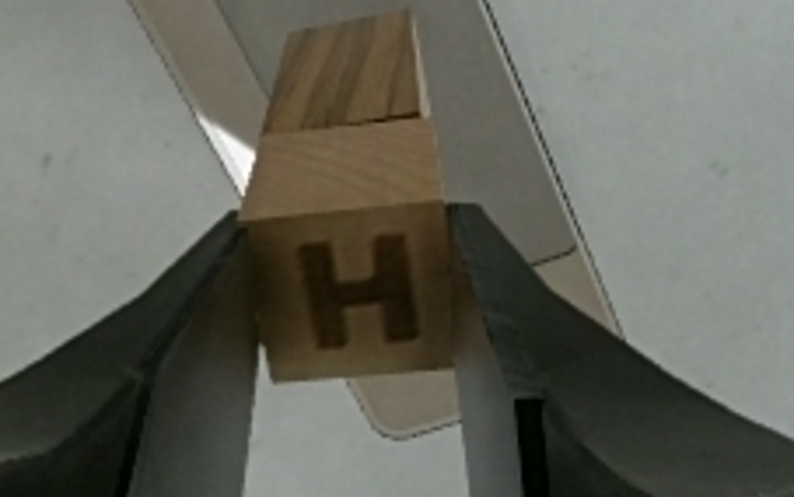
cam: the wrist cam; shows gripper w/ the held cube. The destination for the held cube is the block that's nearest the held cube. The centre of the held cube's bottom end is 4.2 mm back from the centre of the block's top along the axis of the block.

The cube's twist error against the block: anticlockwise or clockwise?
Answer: The twist error is clockwise.
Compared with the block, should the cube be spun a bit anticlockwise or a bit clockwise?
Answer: anticlockwise
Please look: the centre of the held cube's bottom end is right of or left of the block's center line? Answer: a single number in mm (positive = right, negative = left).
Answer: +0.3
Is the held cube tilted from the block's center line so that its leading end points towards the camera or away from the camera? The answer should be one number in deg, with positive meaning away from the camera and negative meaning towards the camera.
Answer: +1
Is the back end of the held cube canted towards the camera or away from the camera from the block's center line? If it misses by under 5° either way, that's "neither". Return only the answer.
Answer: neither
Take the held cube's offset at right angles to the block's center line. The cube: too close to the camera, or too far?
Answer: Too close
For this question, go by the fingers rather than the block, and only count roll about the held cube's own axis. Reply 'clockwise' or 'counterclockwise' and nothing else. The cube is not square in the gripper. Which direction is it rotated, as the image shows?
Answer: counterclockwise
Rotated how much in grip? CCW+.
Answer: +6°
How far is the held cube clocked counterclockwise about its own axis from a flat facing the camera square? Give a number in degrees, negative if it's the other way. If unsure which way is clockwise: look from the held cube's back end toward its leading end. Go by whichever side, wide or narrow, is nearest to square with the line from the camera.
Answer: +10
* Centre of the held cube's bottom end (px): (356, 201)
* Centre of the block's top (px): (355, 197)
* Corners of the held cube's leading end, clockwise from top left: (259, 134), (432, 114), (448, 264), (287, 280)
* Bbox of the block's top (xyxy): [256, 110, 449, 277]
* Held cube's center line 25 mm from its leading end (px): (353, 280)
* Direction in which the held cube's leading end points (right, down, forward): [0.06, -0.43, 0.90]
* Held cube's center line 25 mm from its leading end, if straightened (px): (352, 283)
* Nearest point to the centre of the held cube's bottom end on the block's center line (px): (354, 209)
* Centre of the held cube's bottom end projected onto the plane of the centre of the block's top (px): (356, 190)
